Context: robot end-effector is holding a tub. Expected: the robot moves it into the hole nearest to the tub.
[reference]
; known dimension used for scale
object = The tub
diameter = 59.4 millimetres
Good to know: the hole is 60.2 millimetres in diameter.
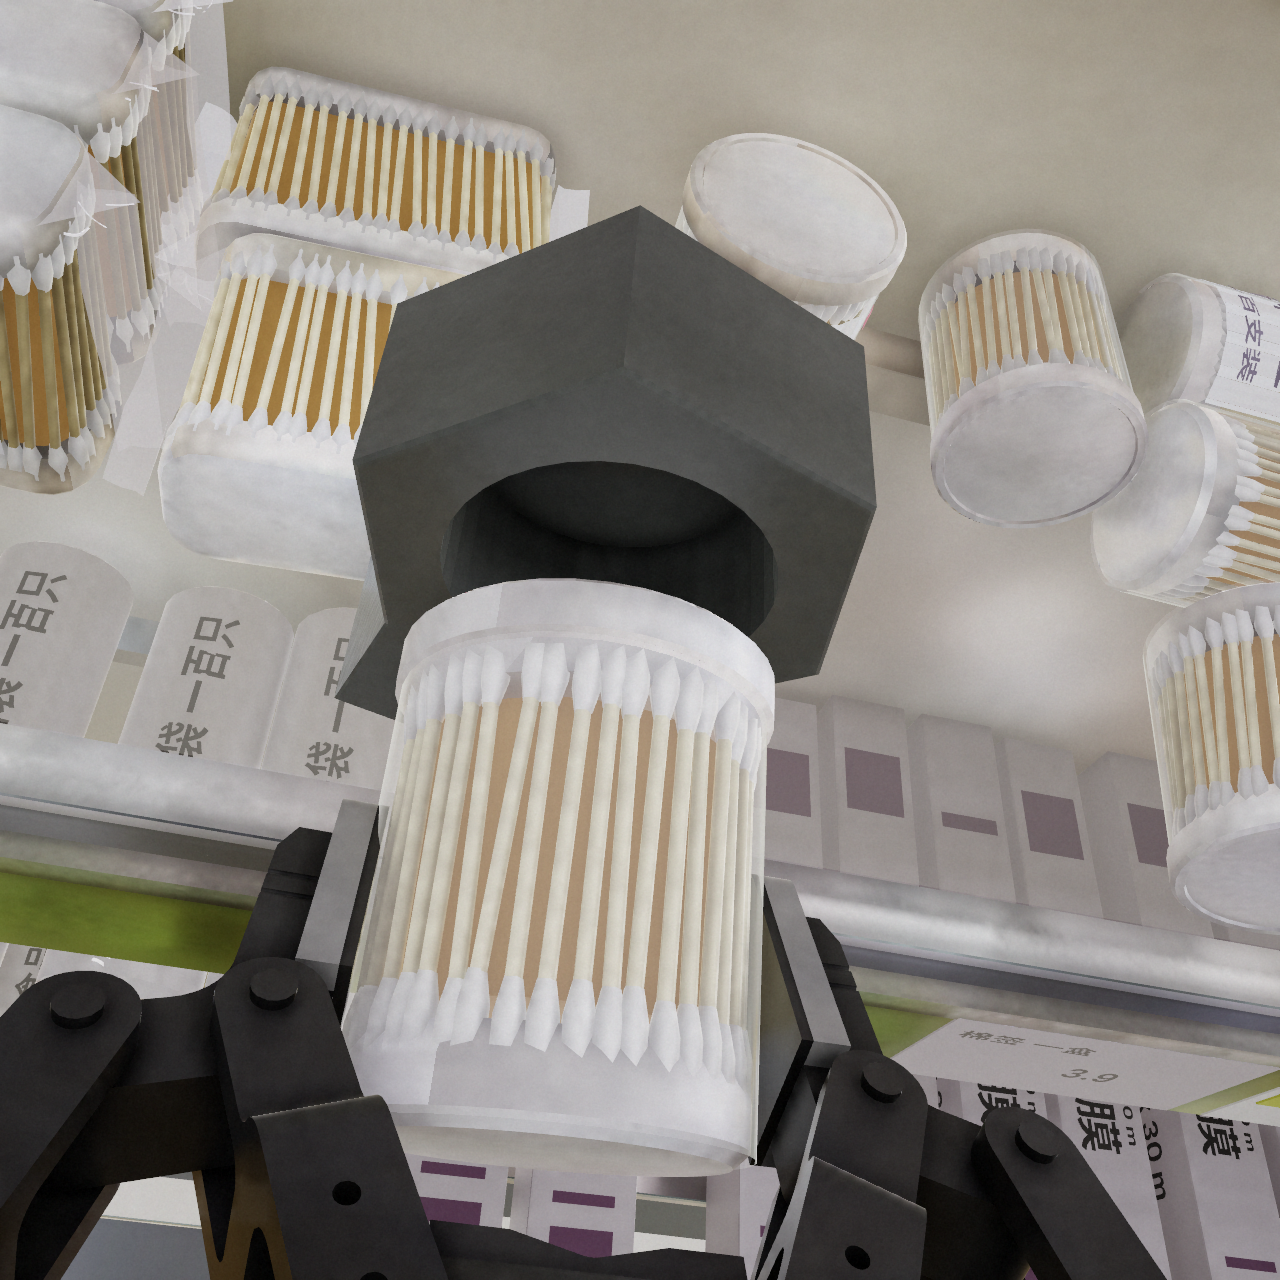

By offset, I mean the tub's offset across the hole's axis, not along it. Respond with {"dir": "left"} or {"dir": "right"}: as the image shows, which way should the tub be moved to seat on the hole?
{"dir": "right"}
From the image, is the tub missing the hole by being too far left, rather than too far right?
Yes
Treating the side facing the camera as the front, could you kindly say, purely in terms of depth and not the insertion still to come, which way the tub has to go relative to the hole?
Toward the back
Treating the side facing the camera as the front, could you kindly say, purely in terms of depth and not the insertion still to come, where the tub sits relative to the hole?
In front of it
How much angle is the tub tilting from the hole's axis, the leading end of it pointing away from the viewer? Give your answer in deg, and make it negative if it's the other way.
-6
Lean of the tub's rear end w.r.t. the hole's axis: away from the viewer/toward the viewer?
away
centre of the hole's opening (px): [608, 580]
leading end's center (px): [589, 674]
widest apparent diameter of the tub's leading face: 371 px
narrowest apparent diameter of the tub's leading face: 171 px
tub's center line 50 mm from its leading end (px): [554, 989]
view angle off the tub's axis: 63°
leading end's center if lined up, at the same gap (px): [597, 697]
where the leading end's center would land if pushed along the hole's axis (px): [601, 556]
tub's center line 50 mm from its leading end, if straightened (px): [557, 978]
